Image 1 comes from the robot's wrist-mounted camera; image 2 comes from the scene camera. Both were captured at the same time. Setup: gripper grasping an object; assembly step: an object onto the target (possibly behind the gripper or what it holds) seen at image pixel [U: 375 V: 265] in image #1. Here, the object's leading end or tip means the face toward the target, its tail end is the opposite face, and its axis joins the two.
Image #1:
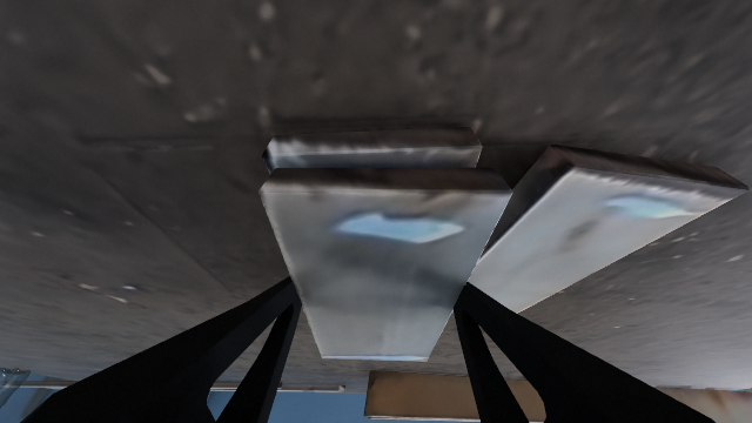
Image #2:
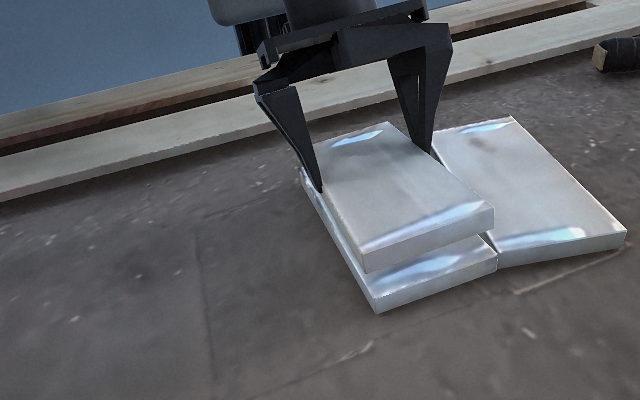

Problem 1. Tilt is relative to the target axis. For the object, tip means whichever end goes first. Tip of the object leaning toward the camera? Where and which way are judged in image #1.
No

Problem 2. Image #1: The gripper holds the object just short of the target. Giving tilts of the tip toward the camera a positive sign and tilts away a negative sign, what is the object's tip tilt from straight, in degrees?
-7°

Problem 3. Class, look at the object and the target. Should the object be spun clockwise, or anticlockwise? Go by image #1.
anticlockwise
